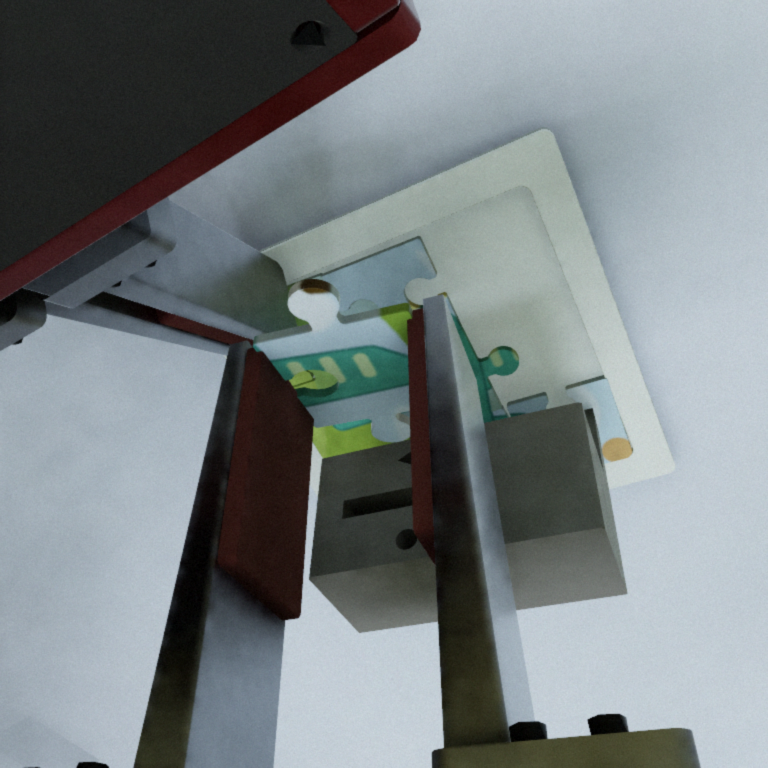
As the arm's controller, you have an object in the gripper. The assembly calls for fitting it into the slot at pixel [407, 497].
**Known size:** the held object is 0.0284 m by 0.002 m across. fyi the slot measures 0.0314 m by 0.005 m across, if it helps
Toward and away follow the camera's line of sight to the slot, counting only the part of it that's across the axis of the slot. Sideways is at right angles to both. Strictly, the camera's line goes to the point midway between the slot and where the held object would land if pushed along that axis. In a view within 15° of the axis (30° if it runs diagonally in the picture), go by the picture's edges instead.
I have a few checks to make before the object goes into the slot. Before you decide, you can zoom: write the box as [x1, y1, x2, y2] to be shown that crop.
[210, 180, 650, 620]
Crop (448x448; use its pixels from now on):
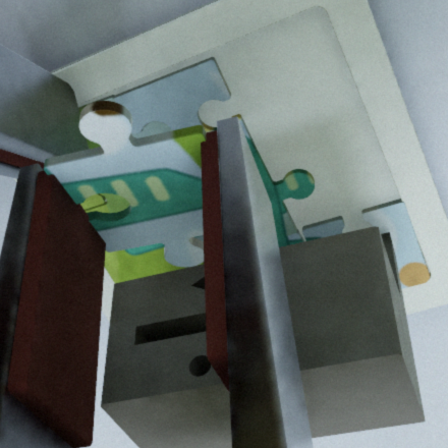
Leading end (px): (191, 262)
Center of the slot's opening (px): (200, 322)
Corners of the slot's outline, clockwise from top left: (136, 326), (269, 299), (270, 319), (134, 345)
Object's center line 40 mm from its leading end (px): (117, 141)
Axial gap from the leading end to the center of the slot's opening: 18.3 mm
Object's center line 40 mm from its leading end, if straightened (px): (107, 123)
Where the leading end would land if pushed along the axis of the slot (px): (221, 311)

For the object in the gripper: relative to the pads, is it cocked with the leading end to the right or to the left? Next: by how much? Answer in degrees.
0°

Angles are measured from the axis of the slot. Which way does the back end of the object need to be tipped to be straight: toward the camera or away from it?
The back end needs to be tipped away from the camera.

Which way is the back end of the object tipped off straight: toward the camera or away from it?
The back end is tipped toward the camera.
